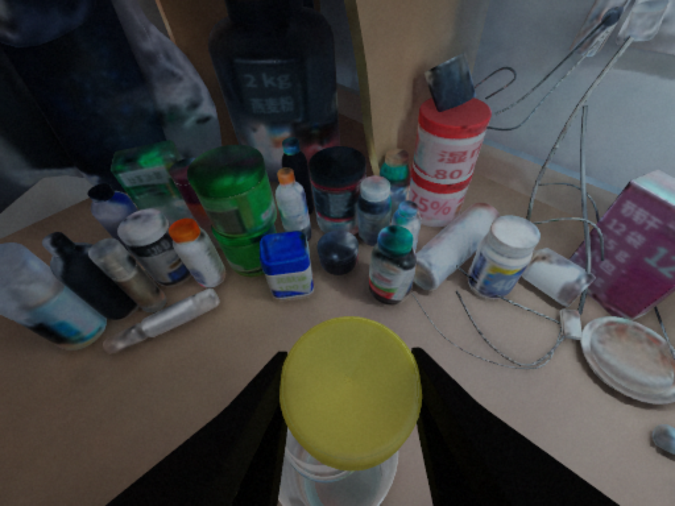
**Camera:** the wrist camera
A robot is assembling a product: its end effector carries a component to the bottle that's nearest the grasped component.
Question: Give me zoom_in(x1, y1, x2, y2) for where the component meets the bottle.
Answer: zoom_in(160, 196, 470, 506)
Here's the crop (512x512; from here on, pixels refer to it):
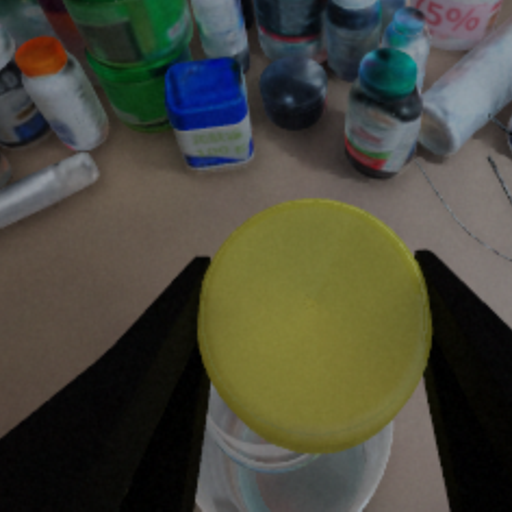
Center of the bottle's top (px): [266, 354]
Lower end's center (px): [314, 329]
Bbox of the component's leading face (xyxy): [211, 230, 419, 454]
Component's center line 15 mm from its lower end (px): [313, 307]
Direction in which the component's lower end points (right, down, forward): [0.04, 0.61, 0.79]
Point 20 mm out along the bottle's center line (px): [256, 328]
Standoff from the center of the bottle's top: 26 mm
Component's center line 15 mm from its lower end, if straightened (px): [311, 303]
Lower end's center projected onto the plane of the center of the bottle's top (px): [317, 362]

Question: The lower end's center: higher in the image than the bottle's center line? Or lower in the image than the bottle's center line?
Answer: Lower

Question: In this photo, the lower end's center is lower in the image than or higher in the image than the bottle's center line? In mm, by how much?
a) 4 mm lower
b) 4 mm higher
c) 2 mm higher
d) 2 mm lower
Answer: d

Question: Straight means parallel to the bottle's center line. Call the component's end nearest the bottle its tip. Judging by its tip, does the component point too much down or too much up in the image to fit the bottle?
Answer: up

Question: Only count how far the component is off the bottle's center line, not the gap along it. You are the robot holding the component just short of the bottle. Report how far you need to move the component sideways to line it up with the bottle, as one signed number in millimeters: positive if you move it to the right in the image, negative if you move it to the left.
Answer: -12 mm

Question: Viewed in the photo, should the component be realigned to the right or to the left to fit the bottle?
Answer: Left

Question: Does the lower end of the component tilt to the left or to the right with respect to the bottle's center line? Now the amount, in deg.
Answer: Left, 1°
